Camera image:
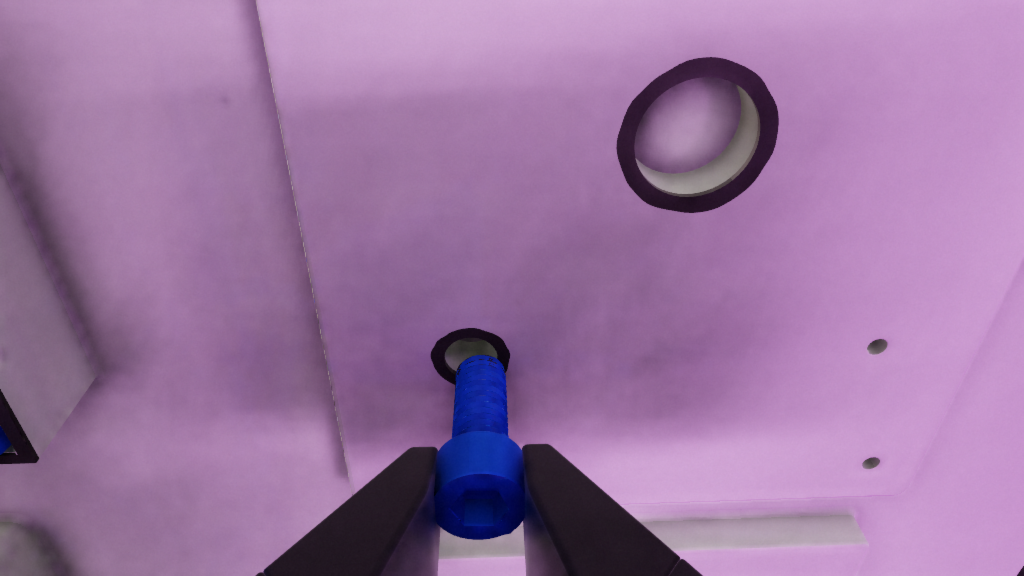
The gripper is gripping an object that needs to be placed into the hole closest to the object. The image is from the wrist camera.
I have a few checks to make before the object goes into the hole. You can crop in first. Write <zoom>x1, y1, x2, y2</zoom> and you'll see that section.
<zoom>360, 280, 630, 550</zoom>
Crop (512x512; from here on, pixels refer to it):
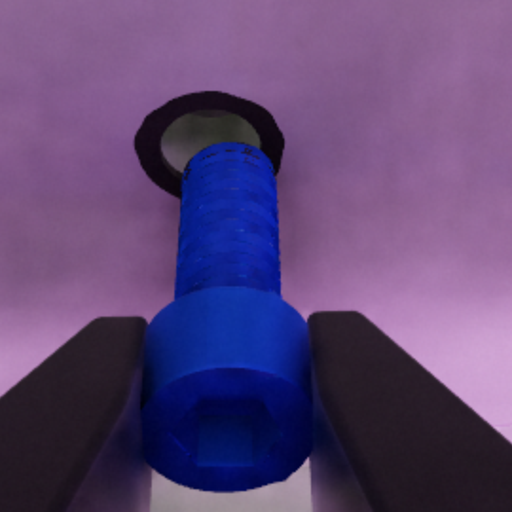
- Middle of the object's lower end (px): [228, 179]
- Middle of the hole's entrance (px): [210, 148]
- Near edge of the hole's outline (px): [210, 108]
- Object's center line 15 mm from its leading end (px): [232, 299]
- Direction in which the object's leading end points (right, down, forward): [-0.06, -0.52, 0.85]
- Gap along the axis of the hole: 0.0011 m
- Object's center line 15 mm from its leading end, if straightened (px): [229, 306]
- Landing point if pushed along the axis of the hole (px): [228, 171]

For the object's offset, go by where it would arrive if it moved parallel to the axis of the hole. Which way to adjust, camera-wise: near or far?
Near.

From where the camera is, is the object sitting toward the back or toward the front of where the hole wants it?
back

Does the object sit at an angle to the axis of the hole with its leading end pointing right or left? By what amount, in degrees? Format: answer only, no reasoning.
1° left

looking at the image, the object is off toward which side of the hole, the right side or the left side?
the right side

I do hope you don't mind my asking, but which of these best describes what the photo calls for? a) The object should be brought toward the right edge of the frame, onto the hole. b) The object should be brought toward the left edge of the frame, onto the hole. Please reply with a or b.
b

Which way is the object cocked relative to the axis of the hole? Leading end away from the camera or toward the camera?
Away
